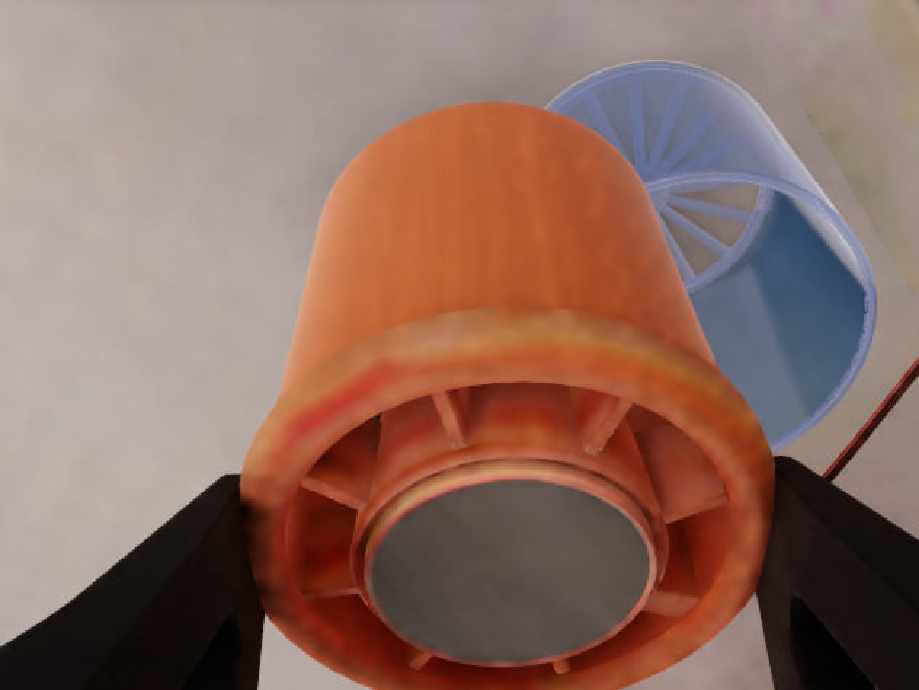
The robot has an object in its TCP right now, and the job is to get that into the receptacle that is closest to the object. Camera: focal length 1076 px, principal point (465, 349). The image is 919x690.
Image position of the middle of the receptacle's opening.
(694, 338)
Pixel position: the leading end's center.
(487, 257)
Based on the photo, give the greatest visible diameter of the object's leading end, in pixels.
341 px
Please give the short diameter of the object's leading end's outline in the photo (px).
285 px
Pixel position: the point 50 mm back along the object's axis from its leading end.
(506, 513)
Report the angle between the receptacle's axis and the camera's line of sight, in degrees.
35°
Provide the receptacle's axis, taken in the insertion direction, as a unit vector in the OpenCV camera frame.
[-0.02, -0.55, 0.84]
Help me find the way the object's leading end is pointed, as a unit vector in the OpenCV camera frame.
[-0.03, -0.62, 0.78]
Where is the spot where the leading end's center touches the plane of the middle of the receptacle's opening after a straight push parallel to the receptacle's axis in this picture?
(486, 248)
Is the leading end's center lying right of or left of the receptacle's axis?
left
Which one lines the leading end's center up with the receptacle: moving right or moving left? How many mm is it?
right, 27.5 mm
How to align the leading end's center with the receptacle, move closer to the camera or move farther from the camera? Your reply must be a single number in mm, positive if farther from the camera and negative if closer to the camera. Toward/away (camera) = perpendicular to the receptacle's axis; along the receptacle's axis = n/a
23.8
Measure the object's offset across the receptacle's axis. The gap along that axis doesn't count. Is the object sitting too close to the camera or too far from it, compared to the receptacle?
Too close
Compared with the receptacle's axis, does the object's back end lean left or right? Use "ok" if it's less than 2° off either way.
ok
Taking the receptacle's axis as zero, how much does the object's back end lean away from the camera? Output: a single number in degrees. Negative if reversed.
6
